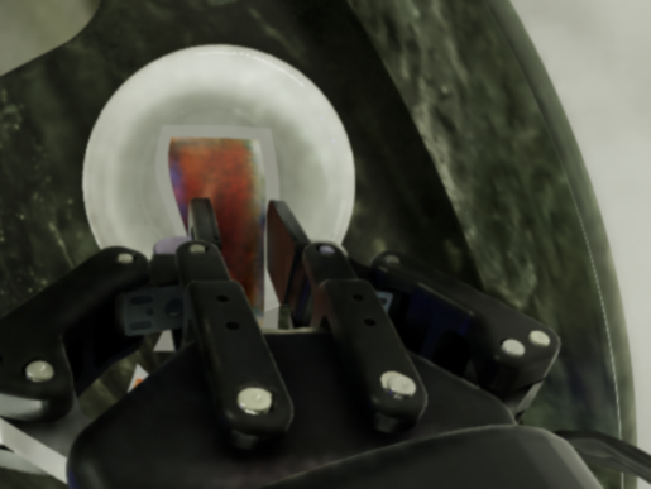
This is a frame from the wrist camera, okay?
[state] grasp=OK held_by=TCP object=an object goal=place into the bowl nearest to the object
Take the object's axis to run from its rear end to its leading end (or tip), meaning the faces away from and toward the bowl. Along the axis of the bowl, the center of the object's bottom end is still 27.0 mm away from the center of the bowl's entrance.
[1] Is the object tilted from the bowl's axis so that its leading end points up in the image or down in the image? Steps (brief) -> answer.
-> Leading end at [212, 241]
10 mm back along its center line: [215, 233]
If it were straight, that would be at [215, 243]
The difference has a component of 9.9 px up in the image
At about 2.95 px/mm, that's 9.9 / 2.95 = 3.4 mm
Its rear end leans asin(3.4 / 10) = 20° that way, so its leading end points down in the image
So: down

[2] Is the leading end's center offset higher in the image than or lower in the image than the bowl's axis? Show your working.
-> Leading end at [212, 241], bowl at [224, 179]
Gap along the axis ≈ 27.0 mm
Pushed straight in, it lands at [204, 237]
Its miss has a component of 58.5 px down in the image
Scale that way ≈ 2.41 px/mm
Offset = 58.5 / 2.41 = 24.3 mm
So: lower
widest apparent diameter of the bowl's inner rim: 265 px
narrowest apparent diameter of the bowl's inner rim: 259 px
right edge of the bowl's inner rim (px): [351, 177]
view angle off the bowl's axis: 9°
